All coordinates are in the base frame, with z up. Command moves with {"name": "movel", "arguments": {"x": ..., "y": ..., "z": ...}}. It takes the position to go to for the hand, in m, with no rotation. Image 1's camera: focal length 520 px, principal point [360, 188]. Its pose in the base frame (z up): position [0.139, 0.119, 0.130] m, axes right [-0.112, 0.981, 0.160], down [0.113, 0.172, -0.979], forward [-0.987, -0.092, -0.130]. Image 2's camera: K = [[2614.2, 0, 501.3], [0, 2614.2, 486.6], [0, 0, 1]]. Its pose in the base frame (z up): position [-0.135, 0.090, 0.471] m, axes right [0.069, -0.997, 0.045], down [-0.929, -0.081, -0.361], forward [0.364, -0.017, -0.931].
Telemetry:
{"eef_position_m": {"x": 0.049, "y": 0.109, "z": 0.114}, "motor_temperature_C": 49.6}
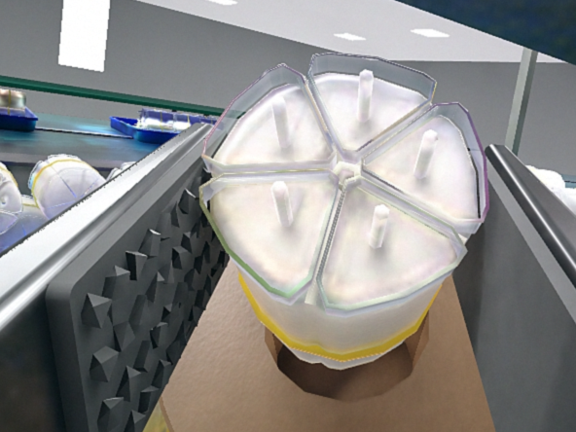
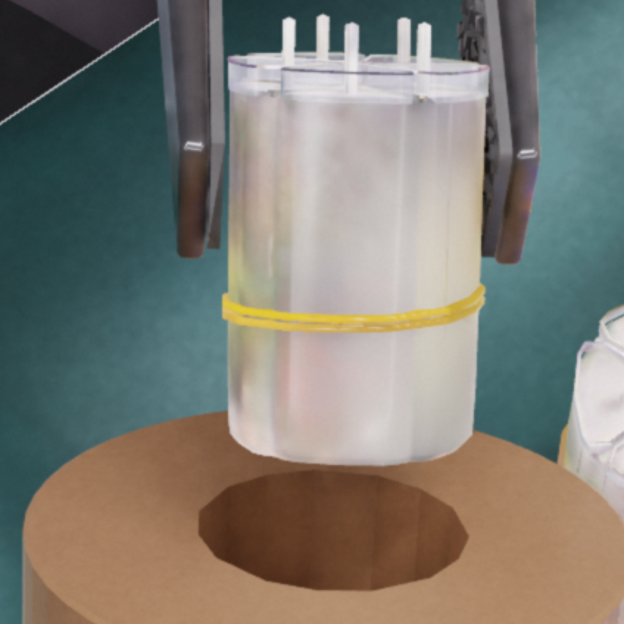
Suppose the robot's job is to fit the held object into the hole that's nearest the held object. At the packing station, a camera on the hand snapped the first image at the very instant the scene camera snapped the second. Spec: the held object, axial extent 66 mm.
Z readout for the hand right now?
0.114
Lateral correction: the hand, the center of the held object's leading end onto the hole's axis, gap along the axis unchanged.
{"name": "movel", "arguments": {"x": 0.049, "y": 0.111, "z": 0.114}}
